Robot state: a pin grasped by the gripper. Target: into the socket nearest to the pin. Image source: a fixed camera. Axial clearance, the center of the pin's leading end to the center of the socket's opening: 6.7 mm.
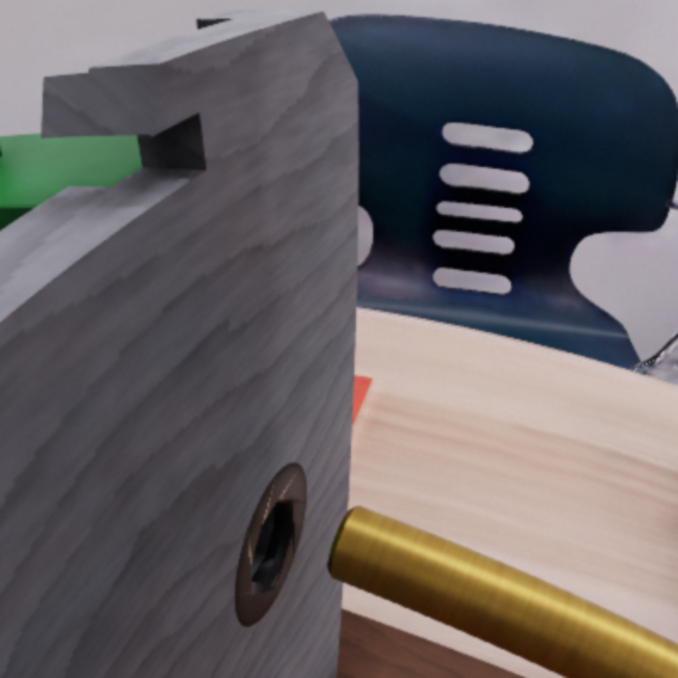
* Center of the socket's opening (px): [272, 544]
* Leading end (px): [340, 539]
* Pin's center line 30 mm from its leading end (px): [613, 656]
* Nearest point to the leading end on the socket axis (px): [331, 565]
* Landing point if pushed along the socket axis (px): [281, 519]

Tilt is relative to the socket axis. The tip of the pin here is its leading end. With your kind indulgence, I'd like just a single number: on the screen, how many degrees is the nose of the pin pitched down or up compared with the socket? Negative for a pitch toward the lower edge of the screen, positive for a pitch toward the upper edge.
+2°

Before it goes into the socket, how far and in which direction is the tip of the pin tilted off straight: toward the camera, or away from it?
3° toward the camera
